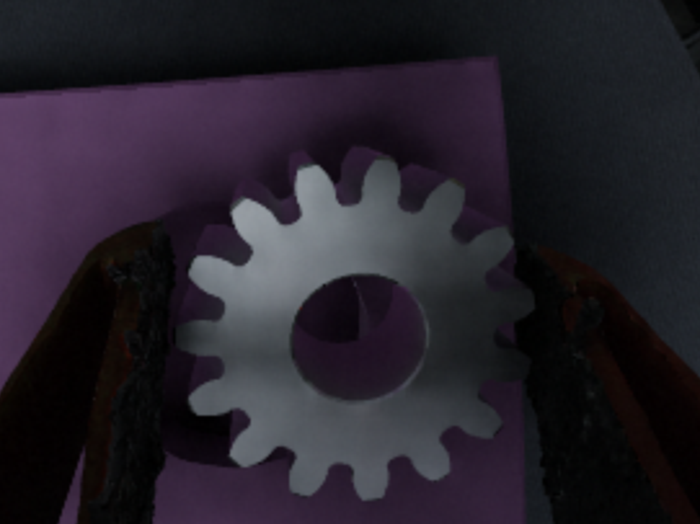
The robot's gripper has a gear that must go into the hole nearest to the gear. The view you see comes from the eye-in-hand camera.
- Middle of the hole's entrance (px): [226, 339]
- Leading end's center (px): [339, 291]
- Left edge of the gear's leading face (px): [190, 291]
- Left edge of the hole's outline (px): [86, 334]
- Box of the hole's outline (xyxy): [87, 200, 367, 468]
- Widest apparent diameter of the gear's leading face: 292 px
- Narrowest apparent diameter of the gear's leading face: 277 px
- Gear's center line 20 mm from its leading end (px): [355, 329]
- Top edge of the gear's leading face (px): [340, 145]

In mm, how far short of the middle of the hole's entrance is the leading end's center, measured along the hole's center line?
Unclear from nearly end-on: about 7 to 22 mm. A side view would settle it.
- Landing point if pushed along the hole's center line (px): [332, 273]

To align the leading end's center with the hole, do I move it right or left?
Left

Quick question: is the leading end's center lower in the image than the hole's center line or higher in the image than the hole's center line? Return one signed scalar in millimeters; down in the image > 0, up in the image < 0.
-11.3

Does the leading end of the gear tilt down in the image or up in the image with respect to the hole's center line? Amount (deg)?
Up, 2 degrees

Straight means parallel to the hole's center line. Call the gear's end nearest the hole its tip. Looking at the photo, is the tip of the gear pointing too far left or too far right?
It's pointing too far left.

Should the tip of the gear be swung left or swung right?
It should be swung right.
